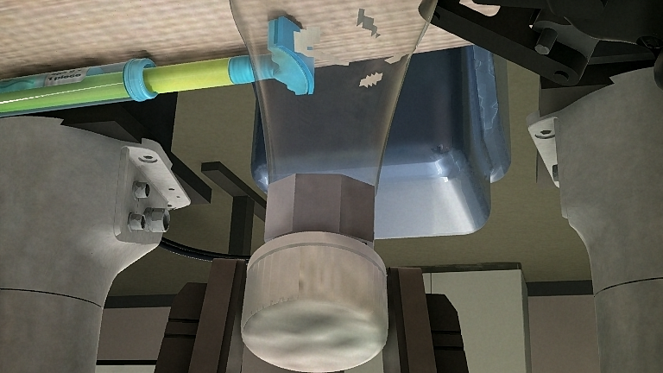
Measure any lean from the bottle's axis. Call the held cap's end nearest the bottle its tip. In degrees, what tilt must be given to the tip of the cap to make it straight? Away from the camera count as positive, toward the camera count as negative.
-21°

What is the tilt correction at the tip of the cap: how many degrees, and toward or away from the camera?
21° toward the camera

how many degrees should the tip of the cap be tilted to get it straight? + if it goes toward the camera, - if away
+21°
